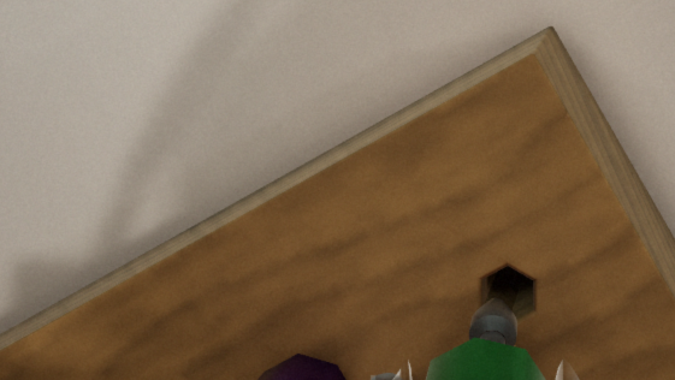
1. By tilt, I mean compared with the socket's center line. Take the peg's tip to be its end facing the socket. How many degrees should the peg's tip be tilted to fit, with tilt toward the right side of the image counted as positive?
7°

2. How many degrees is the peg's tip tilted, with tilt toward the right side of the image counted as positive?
-7°

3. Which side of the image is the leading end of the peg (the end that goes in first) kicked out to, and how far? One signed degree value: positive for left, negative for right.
7°

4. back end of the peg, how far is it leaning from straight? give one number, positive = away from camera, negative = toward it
+8°

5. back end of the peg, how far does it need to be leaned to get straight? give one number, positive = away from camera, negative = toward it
-8°

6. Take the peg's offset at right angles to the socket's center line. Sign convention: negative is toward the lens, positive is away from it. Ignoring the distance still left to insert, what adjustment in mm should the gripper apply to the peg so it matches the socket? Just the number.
2.8

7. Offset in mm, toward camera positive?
2.8 mm

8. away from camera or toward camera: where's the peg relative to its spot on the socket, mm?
toward camera, 2.8 mm
